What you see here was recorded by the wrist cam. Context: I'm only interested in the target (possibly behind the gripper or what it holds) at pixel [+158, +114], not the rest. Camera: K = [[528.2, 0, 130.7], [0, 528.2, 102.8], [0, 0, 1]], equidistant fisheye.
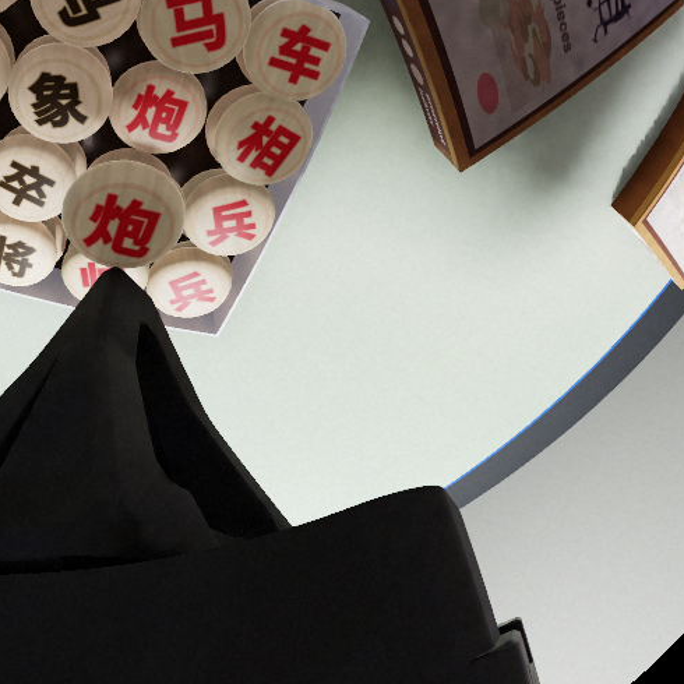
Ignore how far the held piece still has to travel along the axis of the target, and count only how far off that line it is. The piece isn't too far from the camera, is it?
Yes, it is.
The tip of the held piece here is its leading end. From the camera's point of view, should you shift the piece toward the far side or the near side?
The near side
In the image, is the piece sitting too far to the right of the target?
No
